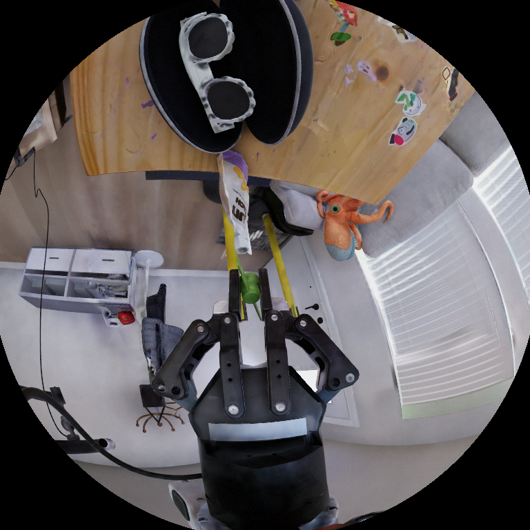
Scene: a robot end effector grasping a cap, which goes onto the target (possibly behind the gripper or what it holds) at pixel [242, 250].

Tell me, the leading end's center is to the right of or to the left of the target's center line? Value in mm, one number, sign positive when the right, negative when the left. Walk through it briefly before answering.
Leading end at [248, 280], target at [242, 250]
Gap along the axis ≈ 26.6 mm
Pushed straight on, it lands at [243, 253]
Its miss has a component of 0.7 px to the right
Scale that way ≈ 1.15 px/mm
Offset = 0.7 / 1.15 = 0.6 mm
Final answer: 0.6
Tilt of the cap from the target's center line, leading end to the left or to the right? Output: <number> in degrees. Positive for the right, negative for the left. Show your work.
Leading end at [248, 280]
20 mm back along its center line: [251, 298]
If it were straight, that would be at [253, 303]
The difference has a component of 0.4 px to the left
At about 1.31 px/mm, that's 0.4 / 1.31 = 0.3 mm
Its tail end leans asin(0.3 / 20) = 1° that way, so its leading end points to the right
Final answer: 1
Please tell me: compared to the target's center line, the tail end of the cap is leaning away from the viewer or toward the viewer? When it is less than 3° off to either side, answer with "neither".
Toward
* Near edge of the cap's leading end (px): [247, 272]
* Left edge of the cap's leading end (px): [237, 282]
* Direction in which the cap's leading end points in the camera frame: [-0.18, -0.61, 0.77]
